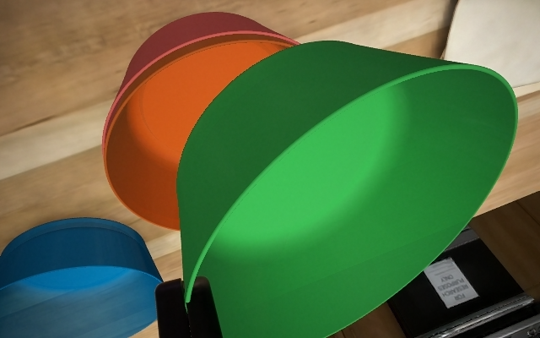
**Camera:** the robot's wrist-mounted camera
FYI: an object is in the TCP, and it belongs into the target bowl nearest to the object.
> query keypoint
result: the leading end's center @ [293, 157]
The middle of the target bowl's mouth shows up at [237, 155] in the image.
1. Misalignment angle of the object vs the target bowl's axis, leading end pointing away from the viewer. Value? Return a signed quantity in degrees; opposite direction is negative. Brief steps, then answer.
Leading end at [293, 157]
30 mm back along its center line: [336, 207]
If it were straight, that would be at [324, 215]
The difference has a component of 1.1 px toward the viewer
At about 1.48 px/mm, that's 1.1 / 1.48 = 0.7 mm
Its rear end leans asin(0.7 / 30) = 1° that way, so its leading end points away from the viewer
Answer: 1
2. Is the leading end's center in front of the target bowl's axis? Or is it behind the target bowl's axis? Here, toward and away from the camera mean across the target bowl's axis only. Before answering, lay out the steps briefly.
Leading end at [293, 157], target bowl at [237, 155]
Gap along the axis ≈ 29.8 mm
Pushed straight in, it lands at [269, 113]
Its miss has a component of 25.1 px toward the viewer
Scale that way ≈ 1.53 px/mm
Offset = 25.1 / 1.53 = 16.4 mm
Answer: in front
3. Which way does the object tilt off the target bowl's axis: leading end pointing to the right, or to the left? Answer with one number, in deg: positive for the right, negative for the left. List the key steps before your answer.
Leading end at [293, 157]
30 mm back along its center line: [336, 207]
If it were straight, that would be at [324, 215]
The difference has a component of 14.5 px to the right
At about 2.85 px/mm, that's 14.5 / 2.85 = 5.1 mm
Its rear end leans asin(5.1 / 30) = 10° that way, so its leading end points to the left
Answer: -10
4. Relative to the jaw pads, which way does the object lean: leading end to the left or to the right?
left
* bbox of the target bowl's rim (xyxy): [107, 42, 345, 230]
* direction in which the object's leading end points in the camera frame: [-0.47, -0.60, 0.65]
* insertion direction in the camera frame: [-0.32, -0.69, 0.65]
